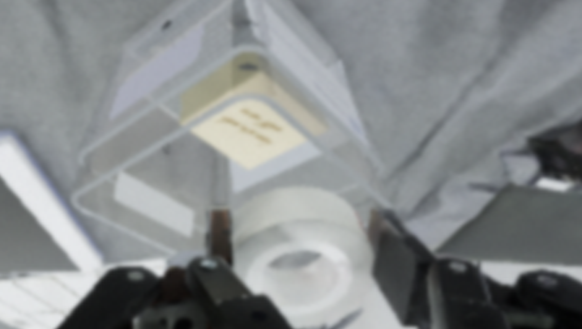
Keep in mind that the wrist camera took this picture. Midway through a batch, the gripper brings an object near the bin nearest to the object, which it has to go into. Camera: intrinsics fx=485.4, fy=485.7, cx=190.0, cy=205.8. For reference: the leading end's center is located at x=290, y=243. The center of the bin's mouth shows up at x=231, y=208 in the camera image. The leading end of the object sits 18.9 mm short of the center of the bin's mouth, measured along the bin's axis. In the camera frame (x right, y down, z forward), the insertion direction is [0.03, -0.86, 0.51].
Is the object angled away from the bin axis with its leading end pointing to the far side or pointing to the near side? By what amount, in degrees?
Far side, 22 deg
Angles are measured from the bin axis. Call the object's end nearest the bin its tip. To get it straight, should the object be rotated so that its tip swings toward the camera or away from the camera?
Toward the camera
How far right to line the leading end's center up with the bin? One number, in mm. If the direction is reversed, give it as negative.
-22.6
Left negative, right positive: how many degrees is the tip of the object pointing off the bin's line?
-4°
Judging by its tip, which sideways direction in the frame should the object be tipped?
Right
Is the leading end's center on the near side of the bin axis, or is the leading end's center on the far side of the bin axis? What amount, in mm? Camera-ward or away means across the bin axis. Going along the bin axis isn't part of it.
Near side, 3.4 mm
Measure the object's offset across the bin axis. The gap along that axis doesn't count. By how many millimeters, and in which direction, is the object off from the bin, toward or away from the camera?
3.4 mm toward the camera
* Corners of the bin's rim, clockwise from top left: x=68, y=202, x=252, y=92, x=393, y=214, x=219, y=272
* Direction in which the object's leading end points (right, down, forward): [0.01, -0.60, 0.80]
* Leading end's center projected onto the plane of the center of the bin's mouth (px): x=287, y=201
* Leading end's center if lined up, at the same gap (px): x=231, y=249
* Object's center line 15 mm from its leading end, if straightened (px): x=293, y=280
